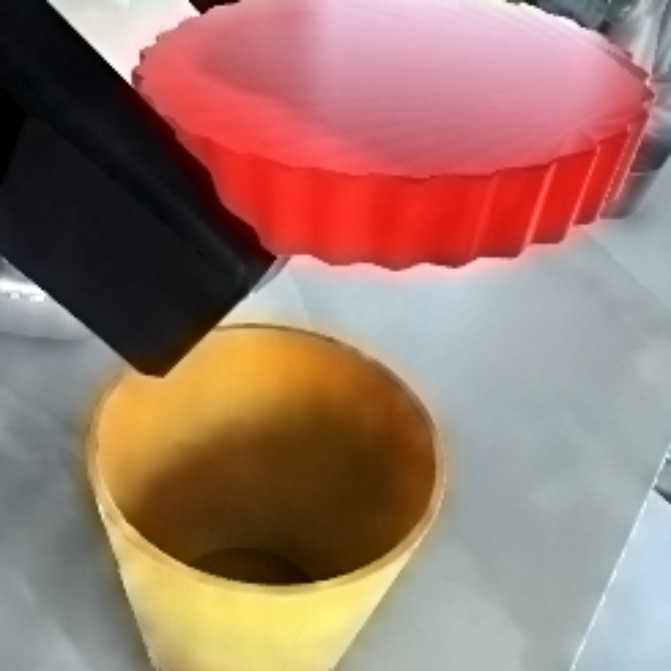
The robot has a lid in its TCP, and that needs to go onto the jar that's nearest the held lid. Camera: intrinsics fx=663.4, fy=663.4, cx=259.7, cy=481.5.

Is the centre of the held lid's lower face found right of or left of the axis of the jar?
Right
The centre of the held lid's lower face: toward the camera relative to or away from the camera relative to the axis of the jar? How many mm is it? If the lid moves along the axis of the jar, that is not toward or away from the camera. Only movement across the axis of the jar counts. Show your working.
Leading end at [375, 140], jar at [269, 435]
Gap along the axis ≈ 29.3 mm
Pushed straight on, it lands at [331, 349]
Its miss has a component of 95.1 px away from the camera
Scale that way ≈ 5.2 px/mm
Offset = 95.1 / 5.2 = 18.3 mm
Answer: Away, 18.3 mm
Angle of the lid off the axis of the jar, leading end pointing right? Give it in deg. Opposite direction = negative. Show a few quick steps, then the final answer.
Leading end at [375, 140]
10 mm back along its center line: [388, 32]
If it were straight, that would be at [397, 34]
The difference has a component of 9.2 px left
At about 10.47 px/mm, that's 9.2 / 10.47 = 0.9 mm
Its tail end leans asin(0.9 / 10) = 5° that way, so its leading end points right
Answer: 5
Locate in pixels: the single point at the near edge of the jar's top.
[236, 594]
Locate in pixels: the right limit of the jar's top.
[449, 466]
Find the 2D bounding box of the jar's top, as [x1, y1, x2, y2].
[84, 320, 444, 597]
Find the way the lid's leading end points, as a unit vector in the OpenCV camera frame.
[0.01, 0.64, 0.77]
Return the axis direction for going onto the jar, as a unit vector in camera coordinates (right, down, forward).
[-0.07, 0.61, 0.79]
